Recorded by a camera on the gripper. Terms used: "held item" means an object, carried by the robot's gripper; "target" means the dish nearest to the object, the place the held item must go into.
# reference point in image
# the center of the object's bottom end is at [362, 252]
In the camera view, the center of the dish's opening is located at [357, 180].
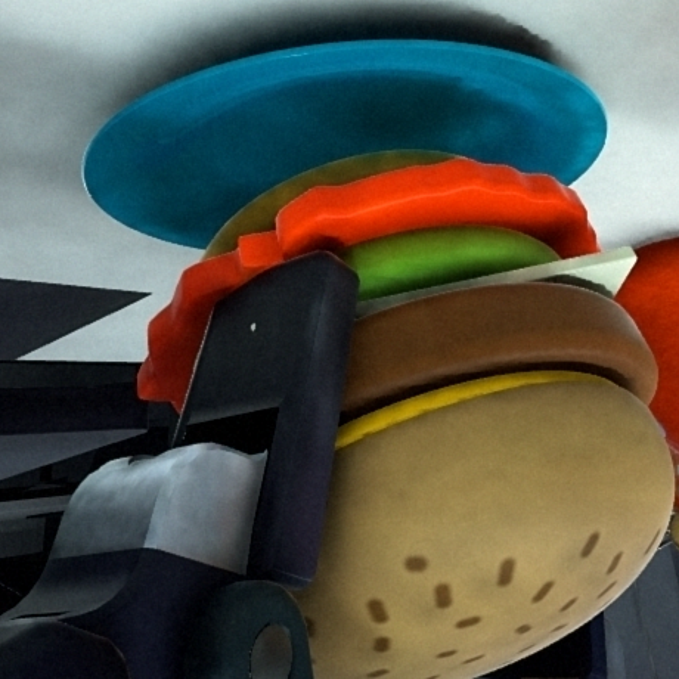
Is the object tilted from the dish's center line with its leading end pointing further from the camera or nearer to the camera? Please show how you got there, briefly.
If it were straight, the object would be seen about 73° from end-on
It's seen about 57° from end-on
Its tail end leans 73 - 57 = 16° nearer to the camera, so its leading end points further from the camera
Final answer: further
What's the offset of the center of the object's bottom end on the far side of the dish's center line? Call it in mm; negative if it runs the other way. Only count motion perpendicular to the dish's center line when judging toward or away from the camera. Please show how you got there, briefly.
Leading end at [362, 252], dish at [357, 180]
Gap along the axis ≈ 15.2 mm
Pushed straight in, it lands at [355, 177]
Its miss has a component of 2.4 px nearer to the camera
Scale that way ≈ 1.92 px/mm
Offset = 2.4 / 1.92 = 1.2 mm
Final answer: -1.2
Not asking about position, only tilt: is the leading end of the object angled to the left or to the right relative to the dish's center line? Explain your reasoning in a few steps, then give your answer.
Leading end at [362, 252]
50 mm back along its center line: [440, 538]
If it were straight, that would be at [392, 560]
The difference has a component of 47.6 px to the right
At about 6.68 px/mm, that's 47.6 / 6.68 = 7.1 mm
Its tail end leans asin(7.1 / 50) = 8° that way, so its leading end points to the left
Final answer: left
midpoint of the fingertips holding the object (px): [434, 338]
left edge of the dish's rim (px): [120, 204]
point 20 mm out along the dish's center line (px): [367, 279]
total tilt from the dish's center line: 19°
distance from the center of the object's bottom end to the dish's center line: 1.3 mm
